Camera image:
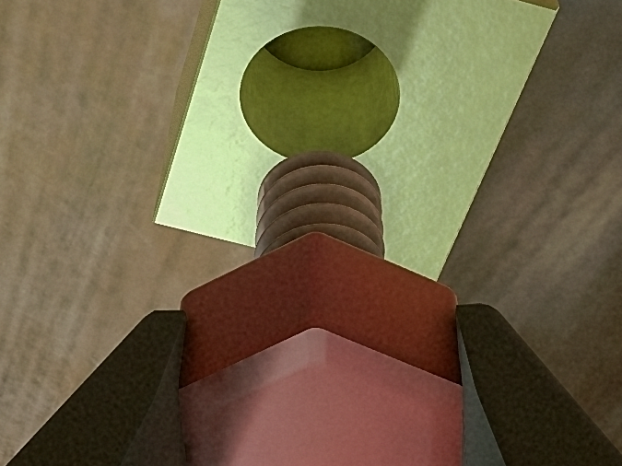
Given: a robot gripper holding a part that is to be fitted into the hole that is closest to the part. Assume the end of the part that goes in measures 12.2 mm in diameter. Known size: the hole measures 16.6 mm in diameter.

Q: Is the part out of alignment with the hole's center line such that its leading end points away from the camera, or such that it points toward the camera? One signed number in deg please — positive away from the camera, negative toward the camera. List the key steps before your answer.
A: Leading end at (319, 195)
30 mm back along its center line: (320, 420)
If it were straight, that would be at (319, 414)
The difference has a component of 6.3 px away from the camera
At about 9.27 px/mm, that's 6.3 / 9.27 = 0.7 mm
Its back end leans asin(0.7 / 30) = 1° that way, so its leading end points toward the camera
Answer: -1
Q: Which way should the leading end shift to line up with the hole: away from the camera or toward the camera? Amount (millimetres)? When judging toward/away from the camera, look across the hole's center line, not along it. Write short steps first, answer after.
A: Leading end at (319, 195), hole at (319, 97)
Gap along the axis ≈ 9.8 mm
Pushed straight in, it lands at (319, 142)
Its miss has a component of 45.0 px away from the camera
Scale that way ≈ 8.12 px/mm
Offset = 45.0 / 8.12 = 5.5 mm
Answer: toward, 5.5 mm
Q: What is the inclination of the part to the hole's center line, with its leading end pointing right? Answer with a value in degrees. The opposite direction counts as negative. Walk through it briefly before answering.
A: Leading end at (319, 195)
30 mm back along its center line: (320, 420)
If it were straight, that would be at (319, 414)
The difference has a component of 0.6 px right
At about 12.62 px/mm, that's 0.6 / 12.62 = 0.0 mm
Its back end leans asin(0.0 / 30) = 0° that way
Answer: 0
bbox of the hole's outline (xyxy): [239, 26, 399, 163]
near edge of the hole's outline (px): (319, 26)
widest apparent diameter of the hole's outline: 160 px
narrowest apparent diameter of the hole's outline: 137 px
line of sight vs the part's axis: 36°
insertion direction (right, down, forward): [0.02, -0.50, 0.87]
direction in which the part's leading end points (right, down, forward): [0.02, -0.52, 0.85]
